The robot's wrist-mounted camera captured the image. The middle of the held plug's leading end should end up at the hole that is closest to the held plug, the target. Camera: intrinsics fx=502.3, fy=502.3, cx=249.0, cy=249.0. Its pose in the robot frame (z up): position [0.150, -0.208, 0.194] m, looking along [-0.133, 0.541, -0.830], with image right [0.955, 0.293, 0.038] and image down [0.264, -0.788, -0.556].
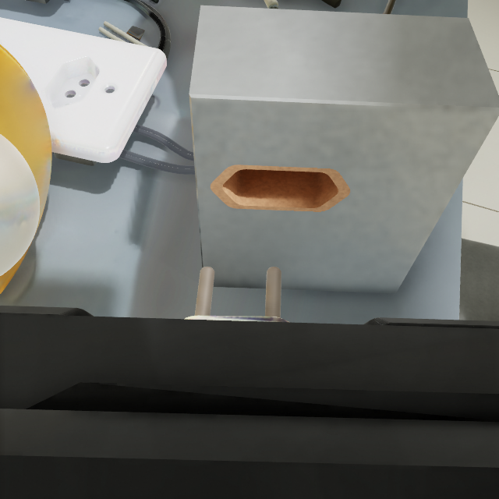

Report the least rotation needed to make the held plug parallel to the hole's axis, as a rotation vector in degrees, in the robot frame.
[0, 0, 2]

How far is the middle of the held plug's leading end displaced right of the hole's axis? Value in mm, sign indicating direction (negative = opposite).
-12

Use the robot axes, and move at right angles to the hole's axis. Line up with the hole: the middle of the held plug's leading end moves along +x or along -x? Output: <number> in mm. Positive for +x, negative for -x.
12

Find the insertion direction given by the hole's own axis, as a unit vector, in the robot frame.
[-0.28, 0.96, 0.00]

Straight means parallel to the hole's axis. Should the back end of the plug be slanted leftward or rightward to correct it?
It should be slanted rightward.

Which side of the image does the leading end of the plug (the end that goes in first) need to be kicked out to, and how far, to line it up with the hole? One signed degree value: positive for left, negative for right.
2°

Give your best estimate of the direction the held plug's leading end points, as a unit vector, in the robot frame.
[-0.24, 0.97, 0.01]

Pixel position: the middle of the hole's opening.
(280, 189)

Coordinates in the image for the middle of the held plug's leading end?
(240, 268)

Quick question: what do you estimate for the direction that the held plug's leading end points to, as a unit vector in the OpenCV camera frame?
[0.05, -0.83, 0.55]

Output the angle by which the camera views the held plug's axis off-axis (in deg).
59

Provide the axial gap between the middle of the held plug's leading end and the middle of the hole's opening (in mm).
31

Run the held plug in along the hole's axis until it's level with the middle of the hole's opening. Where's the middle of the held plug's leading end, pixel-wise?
(243, 188)
